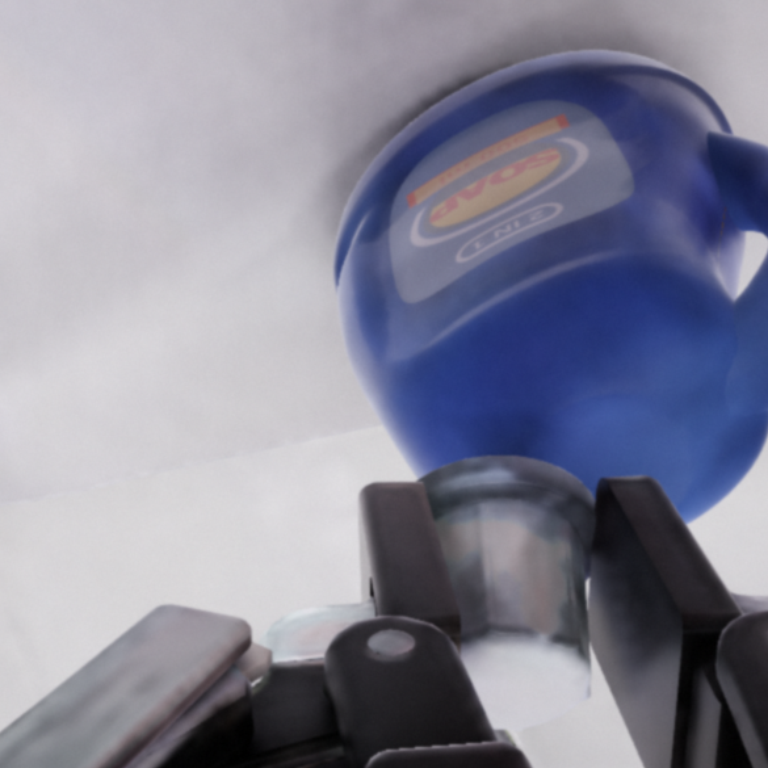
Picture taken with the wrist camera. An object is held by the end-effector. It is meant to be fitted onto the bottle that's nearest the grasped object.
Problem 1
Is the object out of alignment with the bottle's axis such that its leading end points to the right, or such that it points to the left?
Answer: right
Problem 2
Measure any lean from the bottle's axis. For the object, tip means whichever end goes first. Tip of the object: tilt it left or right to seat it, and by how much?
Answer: Left by 7°
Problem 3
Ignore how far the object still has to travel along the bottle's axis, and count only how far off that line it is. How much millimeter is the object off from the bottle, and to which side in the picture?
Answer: 16.2 mm to the left
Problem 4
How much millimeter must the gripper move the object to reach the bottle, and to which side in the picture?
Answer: 16.2 mm to the right
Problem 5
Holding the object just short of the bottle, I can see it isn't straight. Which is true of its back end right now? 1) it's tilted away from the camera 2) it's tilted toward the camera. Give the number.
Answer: 1
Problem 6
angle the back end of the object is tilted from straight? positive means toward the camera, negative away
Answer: -14°
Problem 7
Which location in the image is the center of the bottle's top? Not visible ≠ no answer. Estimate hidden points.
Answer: (611, 470)
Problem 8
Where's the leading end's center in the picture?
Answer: (492, 525)
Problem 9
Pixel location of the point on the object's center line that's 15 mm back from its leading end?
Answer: (500, 622)
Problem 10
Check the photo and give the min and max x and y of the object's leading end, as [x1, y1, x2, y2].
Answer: [387, 452, 600, 591]
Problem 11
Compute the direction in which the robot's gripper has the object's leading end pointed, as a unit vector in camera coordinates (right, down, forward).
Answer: [0.04, -0.74, 0.67]
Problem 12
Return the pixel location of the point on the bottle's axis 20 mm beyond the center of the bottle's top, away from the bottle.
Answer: (643, 557)
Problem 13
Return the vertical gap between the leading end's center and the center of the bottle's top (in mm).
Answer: 12.9
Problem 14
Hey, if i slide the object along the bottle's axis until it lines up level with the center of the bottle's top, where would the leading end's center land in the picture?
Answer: (480, 471)
